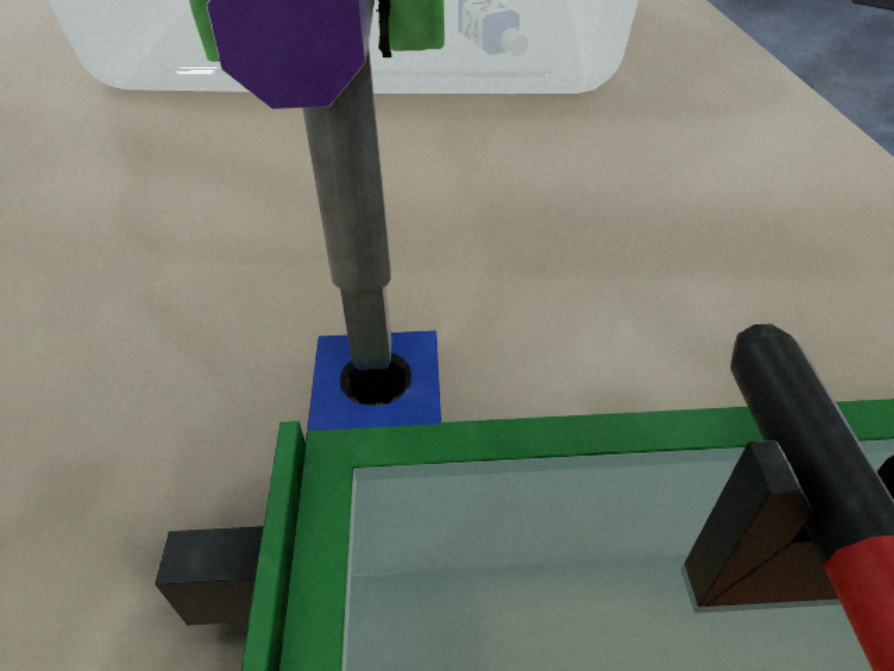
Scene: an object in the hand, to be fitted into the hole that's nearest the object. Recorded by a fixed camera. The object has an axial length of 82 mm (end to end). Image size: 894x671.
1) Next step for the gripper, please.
Swing the object's top 6.4 degrees towards the camera, pivoting on its leading end. Then slide it straight in.

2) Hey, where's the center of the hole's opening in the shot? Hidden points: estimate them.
(375, 377)

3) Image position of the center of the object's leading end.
(373, 360)

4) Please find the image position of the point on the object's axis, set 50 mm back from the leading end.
(343, 132)

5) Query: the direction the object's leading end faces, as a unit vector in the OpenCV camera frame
[0.03, 0.77, 0.63]

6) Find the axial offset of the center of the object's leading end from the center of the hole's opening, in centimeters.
0.74 cm

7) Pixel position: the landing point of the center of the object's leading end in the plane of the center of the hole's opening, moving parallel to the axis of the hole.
(376, 382)
